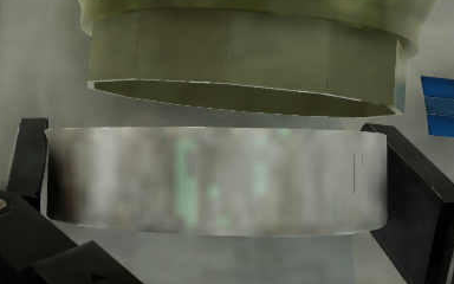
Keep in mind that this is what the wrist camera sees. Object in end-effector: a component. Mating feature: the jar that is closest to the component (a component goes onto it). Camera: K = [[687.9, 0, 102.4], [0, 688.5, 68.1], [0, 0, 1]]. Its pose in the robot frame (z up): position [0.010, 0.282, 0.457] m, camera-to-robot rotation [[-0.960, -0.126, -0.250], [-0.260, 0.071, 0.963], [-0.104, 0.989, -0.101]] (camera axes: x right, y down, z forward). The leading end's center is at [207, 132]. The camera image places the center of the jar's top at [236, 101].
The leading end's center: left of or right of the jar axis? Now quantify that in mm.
5.7 mm left
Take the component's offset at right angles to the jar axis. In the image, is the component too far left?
Yes
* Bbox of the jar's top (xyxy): [86, 81, 402, 118]
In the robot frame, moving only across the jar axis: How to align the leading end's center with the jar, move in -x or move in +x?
-x
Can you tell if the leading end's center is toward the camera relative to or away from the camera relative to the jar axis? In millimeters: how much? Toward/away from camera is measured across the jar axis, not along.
Unclear from this view: probably between 1.0 mm toward and 14.0 mm away. I'd look again from closer, or from another side.
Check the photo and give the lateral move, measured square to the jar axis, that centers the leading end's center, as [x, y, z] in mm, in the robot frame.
[-3.4, -6.3, 0.0]
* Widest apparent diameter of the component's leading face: 342 px
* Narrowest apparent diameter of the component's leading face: 12 px
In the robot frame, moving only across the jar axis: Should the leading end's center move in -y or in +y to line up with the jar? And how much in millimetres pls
6.3 mm -y
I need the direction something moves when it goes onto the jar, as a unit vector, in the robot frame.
[0.00, 0.00, -1.00]
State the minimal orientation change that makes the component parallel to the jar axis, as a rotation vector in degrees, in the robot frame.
[-3, 4, 0]
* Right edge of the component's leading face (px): [382, 135]
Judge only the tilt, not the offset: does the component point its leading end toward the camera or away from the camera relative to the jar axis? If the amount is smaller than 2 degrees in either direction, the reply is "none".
none
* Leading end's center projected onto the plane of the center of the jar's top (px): [210, 100]
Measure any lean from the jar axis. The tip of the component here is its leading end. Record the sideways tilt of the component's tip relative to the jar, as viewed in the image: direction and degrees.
Left, 5°
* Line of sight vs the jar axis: 86 degrees
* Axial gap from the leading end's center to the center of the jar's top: 7.3 mm
